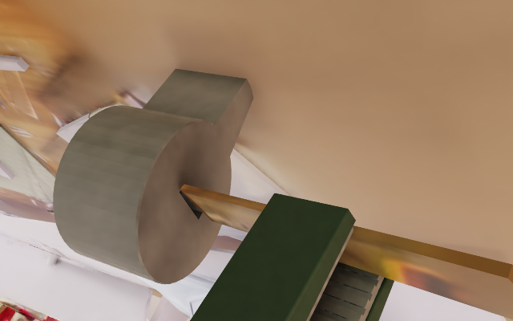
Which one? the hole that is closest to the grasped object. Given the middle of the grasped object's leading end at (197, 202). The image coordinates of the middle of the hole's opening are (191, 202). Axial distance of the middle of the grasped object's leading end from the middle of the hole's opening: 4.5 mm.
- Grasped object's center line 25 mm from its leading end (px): (248, 217)
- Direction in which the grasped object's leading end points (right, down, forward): [-0.72, -0.12, 0.69]
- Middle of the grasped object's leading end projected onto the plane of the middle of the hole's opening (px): (186, 199)
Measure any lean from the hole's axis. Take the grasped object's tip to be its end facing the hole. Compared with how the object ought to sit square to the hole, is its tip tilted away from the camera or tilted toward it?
Away from the camera
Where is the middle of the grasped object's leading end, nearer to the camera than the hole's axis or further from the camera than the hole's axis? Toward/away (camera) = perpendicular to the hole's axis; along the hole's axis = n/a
Nearer
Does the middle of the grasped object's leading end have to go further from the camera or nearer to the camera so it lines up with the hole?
Further
